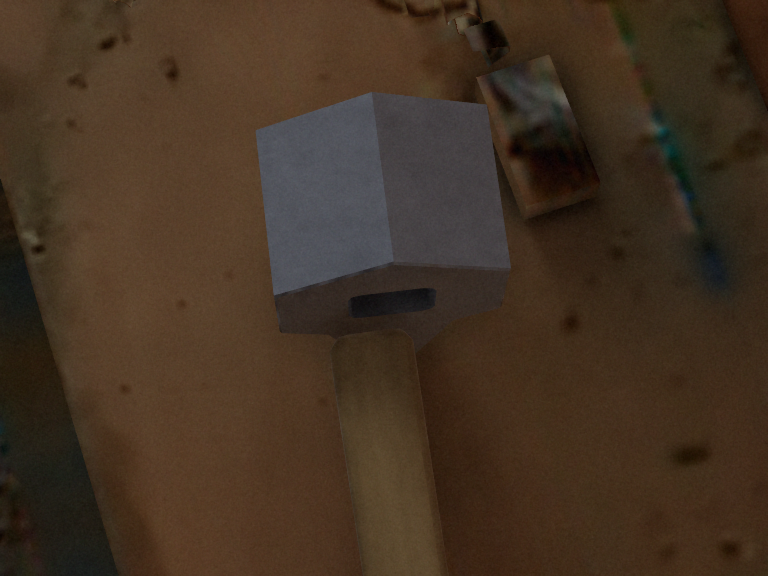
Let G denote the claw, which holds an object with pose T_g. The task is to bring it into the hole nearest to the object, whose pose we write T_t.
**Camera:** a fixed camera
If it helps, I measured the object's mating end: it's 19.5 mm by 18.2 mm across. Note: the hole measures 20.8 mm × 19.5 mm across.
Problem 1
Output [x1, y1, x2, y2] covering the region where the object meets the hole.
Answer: [190, 190, 560, 560]
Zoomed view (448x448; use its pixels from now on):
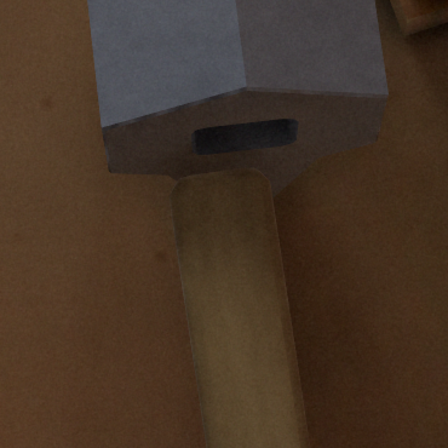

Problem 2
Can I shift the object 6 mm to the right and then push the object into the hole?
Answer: No. Tilt the object's back end 7 degrees away from the viewer, pivoting on its leading end. Then make that move, and push it straight in.

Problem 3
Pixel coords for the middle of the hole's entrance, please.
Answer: [244, 137]

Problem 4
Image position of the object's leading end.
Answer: [218, 185]

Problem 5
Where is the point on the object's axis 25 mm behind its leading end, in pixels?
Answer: [236, 307]

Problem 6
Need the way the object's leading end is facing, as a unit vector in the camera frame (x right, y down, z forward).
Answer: [-0.14, -0.91, 0.39]

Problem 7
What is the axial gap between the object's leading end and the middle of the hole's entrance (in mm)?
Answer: 9

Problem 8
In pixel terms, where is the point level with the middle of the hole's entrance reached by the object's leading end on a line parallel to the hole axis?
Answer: [212, 141]

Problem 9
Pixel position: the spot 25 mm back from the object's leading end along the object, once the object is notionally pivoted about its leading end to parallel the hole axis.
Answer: [233, 312]
